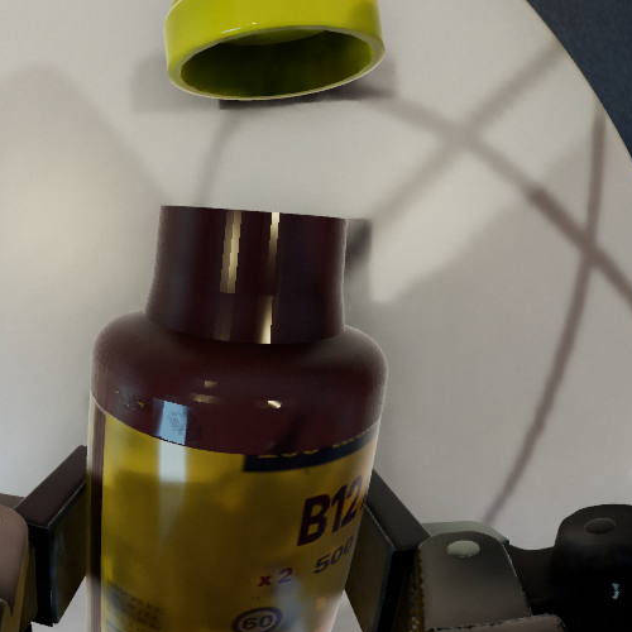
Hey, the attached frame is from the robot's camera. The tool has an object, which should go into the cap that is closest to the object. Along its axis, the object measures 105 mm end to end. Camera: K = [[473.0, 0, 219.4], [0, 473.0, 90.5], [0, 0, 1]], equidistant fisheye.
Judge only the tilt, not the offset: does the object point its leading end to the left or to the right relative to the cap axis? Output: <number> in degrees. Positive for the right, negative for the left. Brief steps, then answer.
Leading end at [253, 215]
50 mm back along its center line: [226, 483]
If it were straight, that would be at [272, 482]
The difference has a component of 45.1 px to the left
At about 5.71 px/mm, that's 45.1 / 5.71 = 7.9 mm
Its rear end leans asin(7.9 / 50) = 9° that way, so its leading end points to the right
Final answer: 9
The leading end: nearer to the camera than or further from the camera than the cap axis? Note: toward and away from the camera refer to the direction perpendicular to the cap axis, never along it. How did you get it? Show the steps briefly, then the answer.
Leading end at [253, 215], cap at [277, 69]
Gap along the axis ≈ 25.6 mm
Pushed straight in, it lands at [240, 70]
Its miss has a component of 3.4 px nearer to the camera
Scale that way ≈ 1.79 px/mm
Offset = 3.4 / 1.79 = 1.9 mm
Final answer: Nearer
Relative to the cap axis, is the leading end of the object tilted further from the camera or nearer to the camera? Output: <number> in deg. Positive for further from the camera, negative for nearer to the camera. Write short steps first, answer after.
If it were straight, the object would be seen about 89° from end-on
It's seen about 88° from end-on
Its rear end leans 89 - 88 = 1° nearer to the camera, so its leading end points further from the camera
Final answer: 1
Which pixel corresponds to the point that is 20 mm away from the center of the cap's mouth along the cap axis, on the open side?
[289, 179]
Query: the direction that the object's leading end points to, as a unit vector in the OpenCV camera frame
[0.09, -0.95, 0.29]
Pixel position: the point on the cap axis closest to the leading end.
[292, 211]
